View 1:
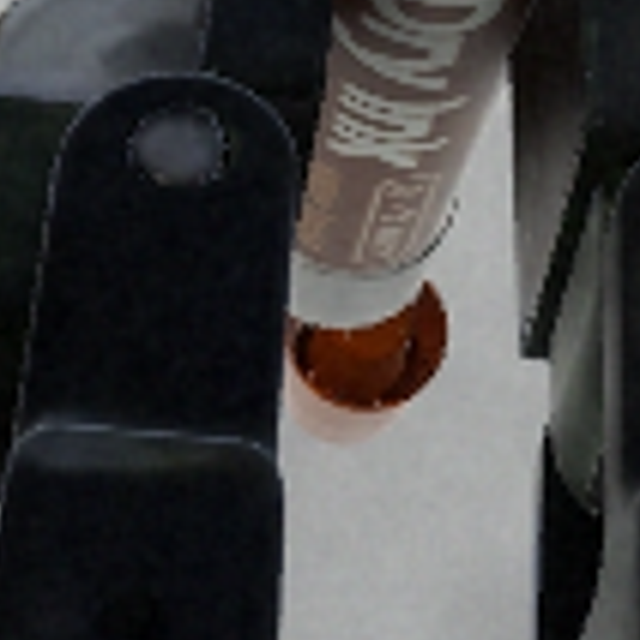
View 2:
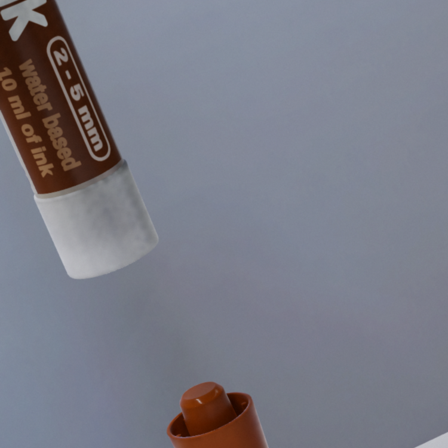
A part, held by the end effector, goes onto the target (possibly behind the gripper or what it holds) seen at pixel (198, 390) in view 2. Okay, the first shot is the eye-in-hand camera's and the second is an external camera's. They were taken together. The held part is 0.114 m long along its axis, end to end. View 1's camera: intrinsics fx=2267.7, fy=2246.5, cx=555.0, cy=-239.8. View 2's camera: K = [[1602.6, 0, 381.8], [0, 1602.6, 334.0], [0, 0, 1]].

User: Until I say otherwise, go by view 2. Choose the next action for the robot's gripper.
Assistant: Move the part 4.9 mm right and 5.0 mm to the far side. Then push it straight on.
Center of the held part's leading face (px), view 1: (340, 235)
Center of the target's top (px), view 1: (372, 314)
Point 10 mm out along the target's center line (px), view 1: (383, 287)
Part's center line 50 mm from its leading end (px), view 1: (403, 34)
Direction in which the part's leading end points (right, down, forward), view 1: [-0.18, 0.49, 0.86]
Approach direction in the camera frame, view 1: [-0.18, 0.50, 0.85]
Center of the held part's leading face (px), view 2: (113, 257)
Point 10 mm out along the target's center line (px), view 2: (180, 346)
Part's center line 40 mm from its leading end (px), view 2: (26, 55)
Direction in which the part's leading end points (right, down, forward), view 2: [0.32, 0.87, 0.37]
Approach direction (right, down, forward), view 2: [0.32, 0.87, 0.36]
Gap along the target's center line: 32.7 mm
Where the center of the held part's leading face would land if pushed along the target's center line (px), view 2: (179, 408)
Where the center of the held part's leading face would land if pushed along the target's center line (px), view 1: (309, 332)
